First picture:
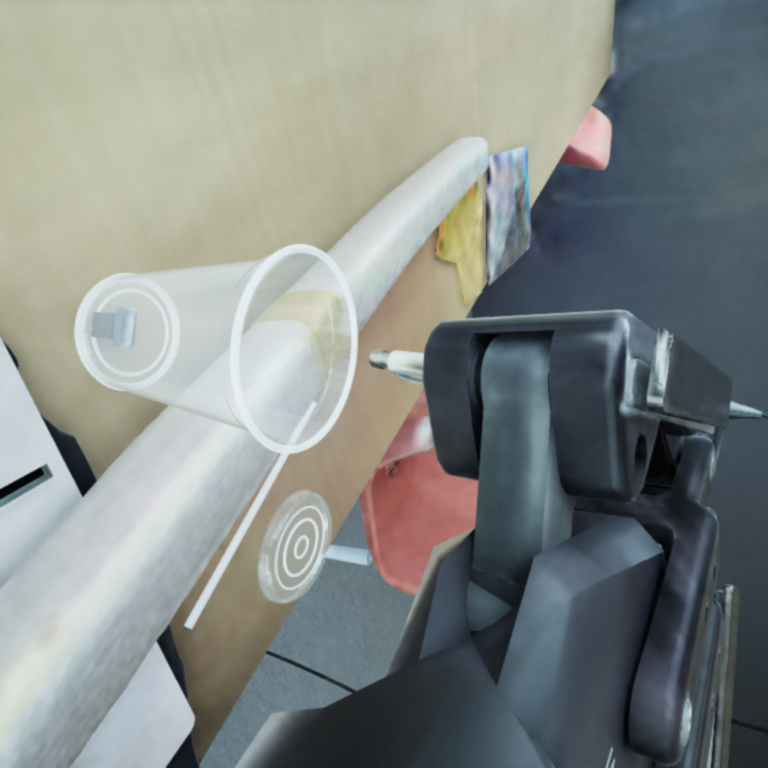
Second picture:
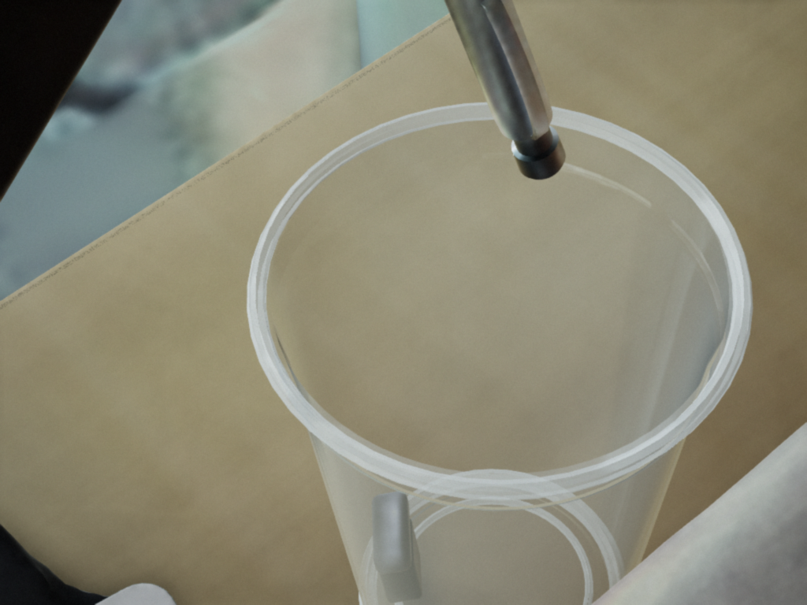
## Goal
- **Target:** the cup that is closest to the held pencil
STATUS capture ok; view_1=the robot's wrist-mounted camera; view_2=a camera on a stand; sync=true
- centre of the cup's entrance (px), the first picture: (307, 351)
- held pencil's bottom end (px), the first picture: (374, 358)
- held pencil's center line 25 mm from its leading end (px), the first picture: (418, 364)
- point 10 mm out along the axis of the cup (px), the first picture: (326, 353)
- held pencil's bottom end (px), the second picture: (543, 163)
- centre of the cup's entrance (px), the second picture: (498, 277)
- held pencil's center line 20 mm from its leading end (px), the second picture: (512, 86)
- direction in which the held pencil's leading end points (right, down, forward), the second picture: [0.31, 0.55, 0.77]
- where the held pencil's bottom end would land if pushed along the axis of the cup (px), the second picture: (537, 274)
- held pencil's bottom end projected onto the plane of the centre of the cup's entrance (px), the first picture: (316, 352)
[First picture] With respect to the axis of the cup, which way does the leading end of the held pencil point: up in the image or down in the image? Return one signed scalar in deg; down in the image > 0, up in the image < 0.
-1
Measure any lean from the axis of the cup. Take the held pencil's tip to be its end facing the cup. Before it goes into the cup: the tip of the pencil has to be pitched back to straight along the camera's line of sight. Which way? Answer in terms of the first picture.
Toward the lens
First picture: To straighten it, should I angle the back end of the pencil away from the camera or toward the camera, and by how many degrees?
Away from the camera, 16 degrees
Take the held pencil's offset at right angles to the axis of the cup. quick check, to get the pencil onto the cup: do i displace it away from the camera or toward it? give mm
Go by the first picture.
toward the camera, 7 mm
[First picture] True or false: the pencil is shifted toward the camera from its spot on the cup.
False
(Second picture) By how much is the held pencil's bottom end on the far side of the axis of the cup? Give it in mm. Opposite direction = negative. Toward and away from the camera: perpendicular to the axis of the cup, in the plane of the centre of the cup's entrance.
1
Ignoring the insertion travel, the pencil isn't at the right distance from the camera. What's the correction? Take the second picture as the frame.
Bring it closer to the camera.
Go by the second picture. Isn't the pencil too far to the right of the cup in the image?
Yes
